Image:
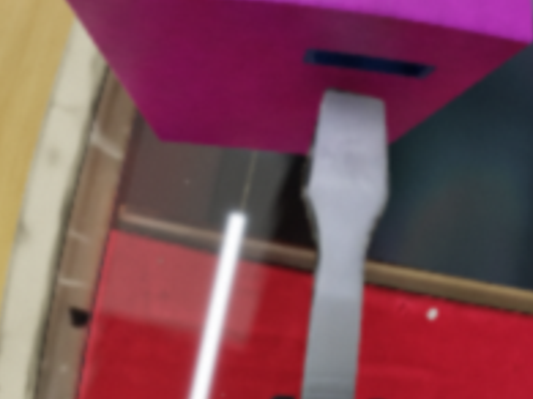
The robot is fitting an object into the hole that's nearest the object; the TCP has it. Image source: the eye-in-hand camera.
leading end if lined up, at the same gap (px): (368, 78)

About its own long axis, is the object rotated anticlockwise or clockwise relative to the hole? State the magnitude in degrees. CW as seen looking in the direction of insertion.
2 degrees anticlockwise
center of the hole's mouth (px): (369, 63)
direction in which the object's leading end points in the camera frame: [0.09, -0.99, 0.11]
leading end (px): (353, 90)
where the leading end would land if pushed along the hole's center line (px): (354, 76)

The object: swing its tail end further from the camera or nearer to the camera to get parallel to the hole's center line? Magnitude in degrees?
1 degree further

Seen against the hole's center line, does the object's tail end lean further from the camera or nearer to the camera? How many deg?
1 degree nearer
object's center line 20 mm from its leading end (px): (345, 211)

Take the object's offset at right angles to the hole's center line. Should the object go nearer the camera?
Yes

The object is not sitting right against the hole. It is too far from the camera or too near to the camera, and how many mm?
Too far from the camera, by 6.5 mm.
